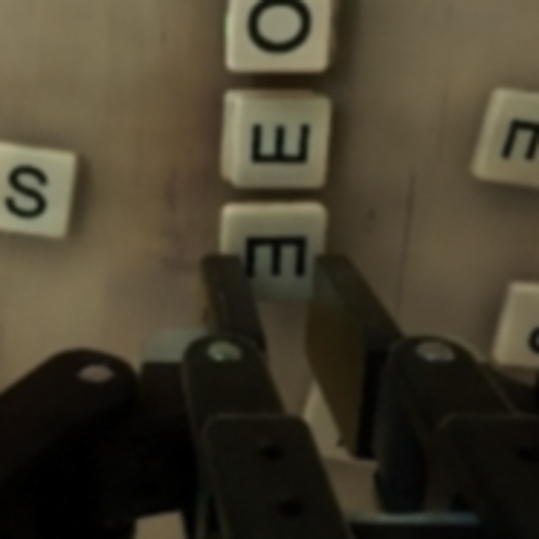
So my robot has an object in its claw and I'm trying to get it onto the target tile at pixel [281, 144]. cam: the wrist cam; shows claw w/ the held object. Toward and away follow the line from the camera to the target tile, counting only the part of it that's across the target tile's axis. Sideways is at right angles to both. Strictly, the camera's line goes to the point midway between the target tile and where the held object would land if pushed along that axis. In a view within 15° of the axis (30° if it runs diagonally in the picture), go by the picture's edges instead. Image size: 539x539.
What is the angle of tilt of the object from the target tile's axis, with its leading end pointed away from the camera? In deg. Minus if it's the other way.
0

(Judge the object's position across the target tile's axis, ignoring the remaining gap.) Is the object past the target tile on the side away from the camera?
Yes

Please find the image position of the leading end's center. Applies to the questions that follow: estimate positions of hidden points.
(270, 249)

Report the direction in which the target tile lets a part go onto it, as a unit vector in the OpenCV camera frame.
[0.03, -0.31, 0.95]

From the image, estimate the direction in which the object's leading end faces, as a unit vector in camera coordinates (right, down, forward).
[0.00, -0.29, 0.96]

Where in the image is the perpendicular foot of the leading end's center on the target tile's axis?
(295, 162)

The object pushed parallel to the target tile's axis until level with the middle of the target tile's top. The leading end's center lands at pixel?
(259, 225)

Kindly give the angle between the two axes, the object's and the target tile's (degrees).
2
